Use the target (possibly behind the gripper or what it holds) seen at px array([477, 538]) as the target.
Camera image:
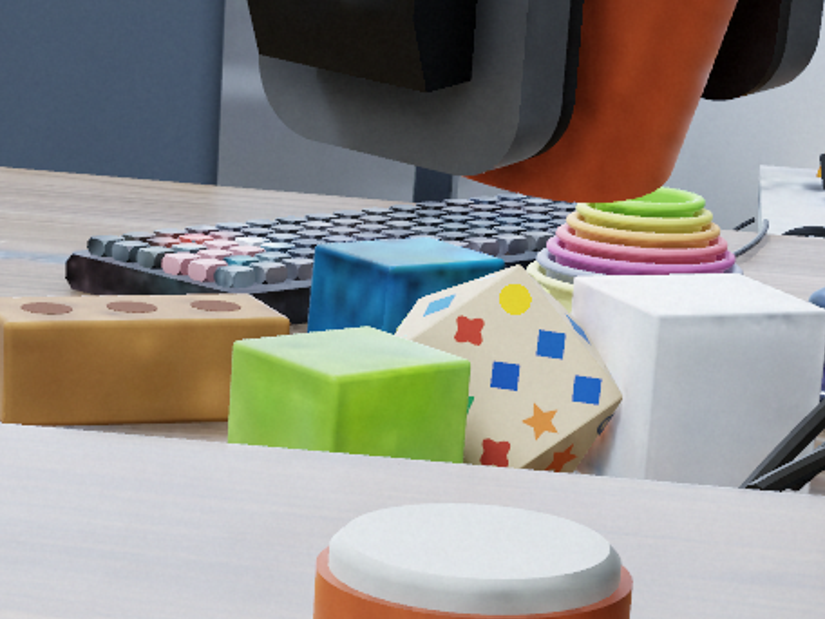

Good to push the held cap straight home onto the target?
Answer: Not yet. Tilt the held cap's upper end 14° left and 15° farther from the camera, pivoting on its bottom. Shift the held cap 1.0 mm right and 1.2 mm farther from the camera. Then push it straight on.
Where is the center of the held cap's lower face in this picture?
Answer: (496, 110)
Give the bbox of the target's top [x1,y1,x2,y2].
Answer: [331, 499, 624, 580]
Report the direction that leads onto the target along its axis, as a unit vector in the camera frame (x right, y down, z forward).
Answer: [-0.05, 0.94, 0.34]
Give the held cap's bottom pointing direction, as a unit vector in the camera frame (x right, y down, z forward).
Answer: [-0.27, 0.78, 0.57]
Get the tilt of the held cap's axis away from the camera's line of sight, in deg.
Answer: 68
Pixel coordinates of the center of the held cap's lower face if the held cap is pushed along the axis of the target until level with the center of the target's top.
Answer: (464, 541)
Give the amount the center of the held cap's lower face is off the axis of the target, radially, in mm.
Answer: 1.6
